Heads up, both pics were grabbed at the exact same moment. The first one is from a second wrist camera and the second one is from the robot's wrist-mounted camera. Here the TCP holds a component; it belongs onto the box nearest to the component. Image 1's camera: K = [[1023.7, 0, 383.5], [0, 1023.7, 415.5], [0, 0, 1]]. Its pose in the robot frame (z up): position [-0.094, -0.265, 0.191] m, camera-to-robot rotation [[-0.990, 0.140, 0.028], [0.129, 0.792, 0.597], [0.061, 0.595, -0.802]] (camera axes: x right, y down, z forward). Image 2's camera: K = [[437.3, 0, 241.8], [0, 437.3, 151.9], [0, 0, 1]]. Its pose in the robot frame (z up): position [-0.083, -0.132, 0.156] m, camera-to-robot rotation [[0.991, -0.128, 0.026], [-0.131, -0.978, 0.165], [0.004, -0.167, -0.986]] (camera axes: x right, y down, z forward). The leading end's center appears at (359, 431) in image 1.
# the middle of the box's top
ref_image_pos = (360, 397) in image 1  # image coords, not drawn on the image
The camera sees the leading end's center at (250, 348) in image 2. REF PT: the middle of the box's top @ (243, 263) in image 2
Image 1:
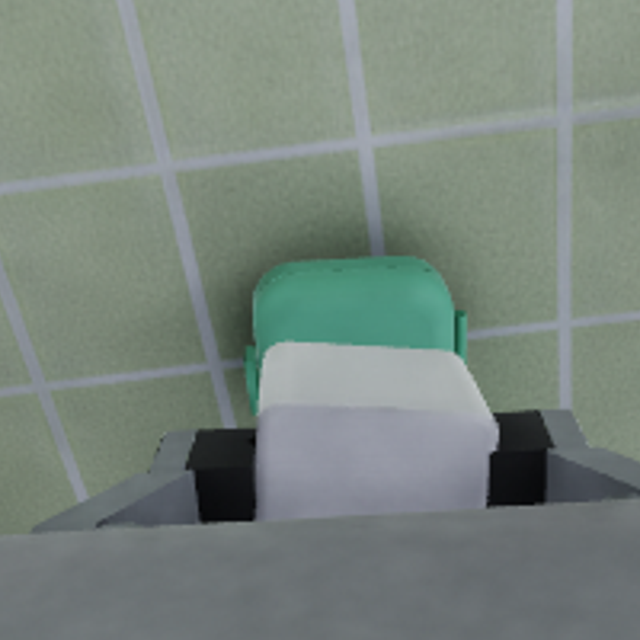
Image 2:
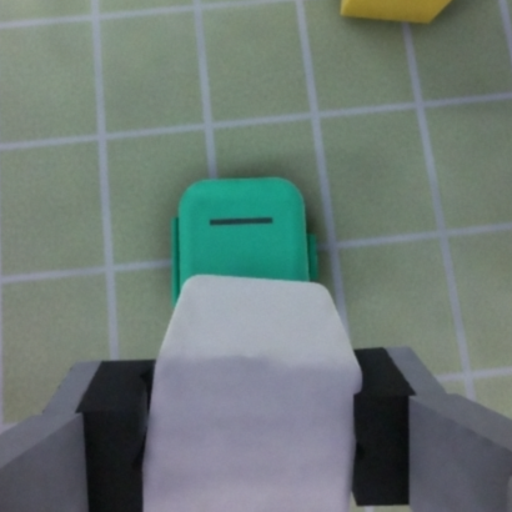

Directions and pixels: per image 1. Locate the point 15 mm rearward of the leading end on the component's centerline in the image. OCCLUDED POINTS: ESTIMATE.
(359, 473)

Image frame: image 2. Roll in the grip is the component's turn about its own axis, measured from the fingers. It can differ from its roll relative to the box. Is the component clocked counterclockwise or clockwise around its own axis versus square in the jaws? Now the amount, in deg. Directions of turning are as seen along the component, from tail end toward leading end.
7° clockwise

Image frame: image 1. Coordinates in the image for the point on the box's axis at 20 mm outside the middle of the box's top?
(365, 458)

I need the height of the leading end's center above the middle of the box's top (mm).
32.3

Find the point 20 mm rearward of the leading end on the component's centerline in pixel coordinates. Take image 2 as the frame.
(256, 401)

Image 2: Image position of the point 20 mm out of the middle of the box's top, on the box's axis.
(243, 269)

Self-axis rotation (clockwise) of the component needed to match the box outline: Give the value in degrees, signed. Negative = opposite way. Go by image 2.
-7

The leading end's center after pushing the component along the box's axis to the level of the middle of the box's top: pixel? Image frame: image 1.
(352, 331)

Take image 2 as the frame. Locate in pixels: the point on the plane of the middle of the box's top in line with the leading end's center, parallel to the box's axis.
(247, 318)

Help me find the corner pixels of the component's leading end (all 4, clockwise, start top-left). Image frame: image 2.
(182, 270), (330, 282), (316, 424), (169, 414)

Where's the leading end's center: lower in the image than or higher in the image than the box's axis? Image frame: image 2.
lower

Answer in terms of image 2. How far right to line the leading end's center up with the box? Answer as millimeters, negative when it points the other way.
-1.4

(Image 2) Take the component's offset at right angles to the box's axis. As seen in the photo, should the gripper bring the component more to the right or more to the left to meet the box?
It should bring it more to the left.

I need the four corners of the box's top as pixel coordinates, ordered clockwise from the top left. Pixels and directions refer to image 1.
(261, 306), (446, 293), (446, 477), (285, 489)

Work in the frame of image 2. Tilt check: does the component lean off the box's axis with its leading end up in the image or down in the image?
up
